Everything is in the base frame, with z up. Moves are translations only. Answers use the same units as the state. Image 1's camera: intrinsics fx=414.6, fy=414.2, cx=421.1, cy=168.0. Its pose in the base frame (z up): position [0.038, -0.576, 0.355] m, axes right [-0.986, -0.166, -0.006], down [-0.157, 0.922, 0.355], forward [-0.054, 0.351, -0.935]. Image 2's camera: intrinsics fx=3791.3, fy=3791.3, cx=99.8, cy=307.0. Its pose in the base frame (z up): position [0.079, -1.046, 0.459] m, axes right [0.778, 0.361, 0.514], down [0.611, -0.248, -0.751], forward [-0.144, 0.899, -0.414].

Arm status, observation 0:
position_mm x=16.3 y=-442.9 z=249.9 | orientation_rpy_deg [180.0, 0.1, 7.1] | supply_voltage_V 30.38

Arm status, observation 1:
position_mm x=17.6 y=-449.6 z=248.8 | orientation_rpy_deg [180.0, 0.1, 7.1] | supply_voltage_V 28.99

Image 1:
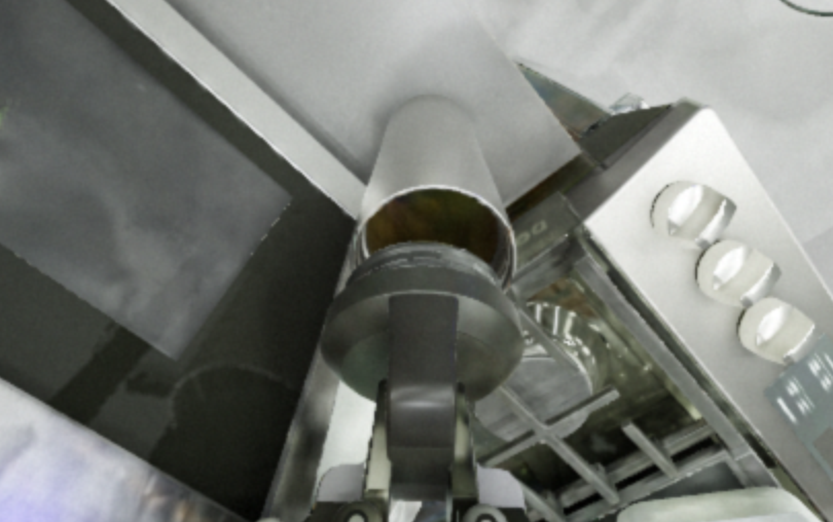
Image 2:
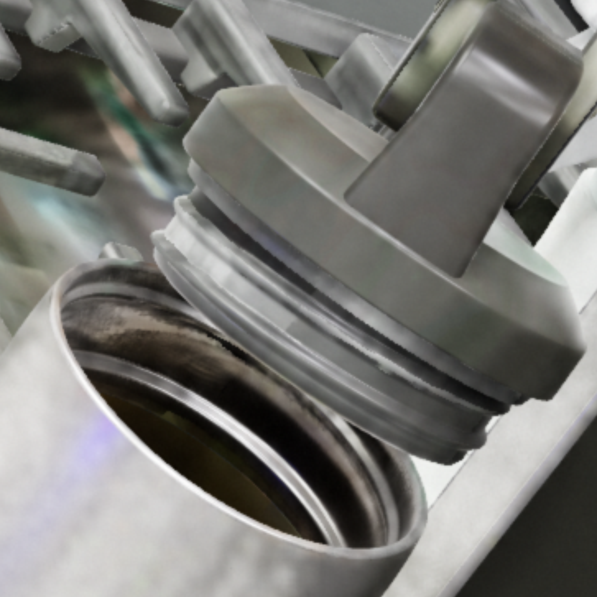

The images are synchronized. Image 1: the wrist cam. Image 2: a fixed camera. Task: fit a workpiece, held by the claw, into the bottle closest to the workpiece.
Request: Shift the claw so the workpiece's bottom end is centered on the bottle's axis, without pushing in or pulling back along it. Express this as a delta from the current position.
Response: x=-3.1 y=-8.5 z=0.0

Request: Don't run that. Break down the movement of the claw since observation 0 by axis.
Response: x=1.3 y=-6.7 z=-1.1

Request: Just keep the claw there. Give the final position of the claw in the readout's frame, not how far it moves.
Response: x=17.6 y=-449.6 z=248.8
